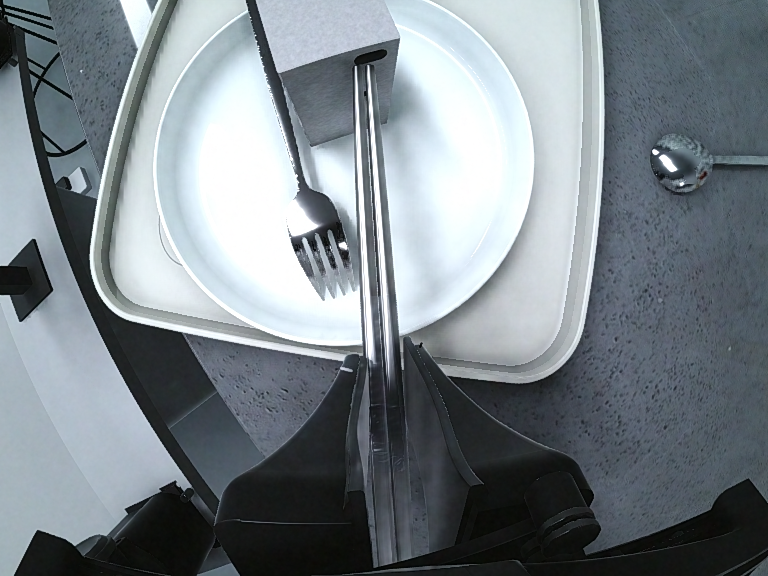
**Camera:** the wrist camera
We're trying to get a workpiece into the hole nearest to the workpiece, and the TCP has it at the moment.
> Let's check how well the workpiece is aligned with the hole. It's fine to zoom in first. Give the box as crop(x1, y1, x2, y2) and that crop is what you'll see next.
crop(300, 20, 450, 170)
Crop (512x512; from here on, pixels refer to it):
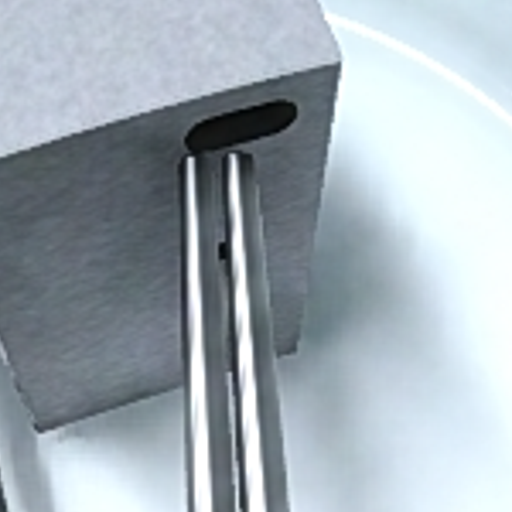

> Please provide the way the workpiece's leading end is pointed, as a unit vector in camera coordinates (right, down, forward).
[-0.06, -1.00, -0.06]

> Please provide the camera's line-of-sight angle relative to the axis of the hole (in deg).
61

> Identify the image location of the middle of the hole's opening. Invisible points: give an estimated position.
(241, 126)

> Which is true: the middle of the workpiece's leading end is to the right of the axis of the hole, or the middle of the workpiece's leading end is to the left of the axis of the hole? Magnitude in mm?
3.3 mm left

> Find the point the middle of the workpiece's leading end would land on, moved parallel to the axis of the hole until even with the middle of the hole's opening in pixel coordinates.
(211, 143)

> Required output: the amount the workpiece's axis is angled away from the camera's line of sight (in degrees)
62

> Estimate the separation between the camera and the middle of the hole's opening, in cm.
13.5 cm

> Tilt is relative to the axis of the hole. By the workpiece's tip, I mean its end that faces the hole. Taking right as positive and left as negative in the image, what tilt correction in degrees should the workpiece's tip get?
-15°

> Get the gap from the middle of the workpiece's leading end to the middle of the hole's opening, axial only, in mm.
1.7

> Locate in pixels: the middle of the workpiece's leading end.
(216, 157)

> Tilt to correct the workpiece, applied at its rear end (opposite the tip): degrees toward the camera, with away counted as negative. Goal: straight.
-2°

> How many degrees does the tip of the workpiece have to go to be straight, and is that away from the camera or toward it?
2°, toward the camera
